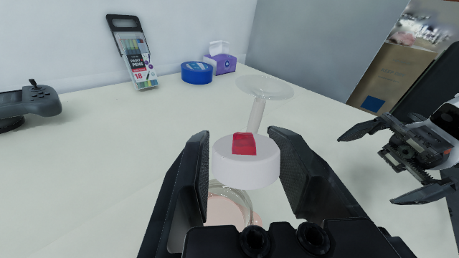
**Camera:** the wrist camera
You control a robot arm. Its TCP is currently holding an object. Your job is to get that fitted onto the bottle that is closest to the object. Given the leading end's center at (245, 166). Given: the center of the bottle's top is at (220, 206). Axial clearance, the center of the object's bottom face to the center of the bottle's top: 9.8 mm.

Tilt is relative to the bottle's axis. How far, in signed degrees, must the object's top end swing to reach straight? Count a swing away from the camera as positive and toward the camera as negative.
-15°
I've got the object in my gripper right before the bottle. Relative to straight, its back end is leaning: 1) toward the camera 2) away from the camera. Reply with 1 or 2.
2
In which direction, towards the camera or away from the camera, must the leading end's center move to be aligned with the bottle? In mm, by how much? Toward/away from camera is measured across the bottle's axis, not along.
22.6 mm towards
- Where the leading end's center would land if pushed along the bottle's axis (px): (242, 176)
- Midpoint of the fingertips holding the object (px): (242, 130)
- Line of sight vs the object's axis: 56°
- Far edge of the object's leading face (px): (249, 150)
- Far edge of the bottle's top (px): (228, 179)
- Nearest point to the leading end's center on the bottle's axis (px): (222, 196)
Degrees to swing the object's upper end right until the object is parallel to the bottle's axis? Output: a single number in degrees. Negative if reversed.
12
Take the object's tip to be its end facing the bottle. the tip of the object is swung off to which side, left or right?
right
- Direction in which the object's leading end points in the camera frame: [0.02, 0.93, 0.35]
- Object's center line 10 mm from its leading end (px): (245, 151)
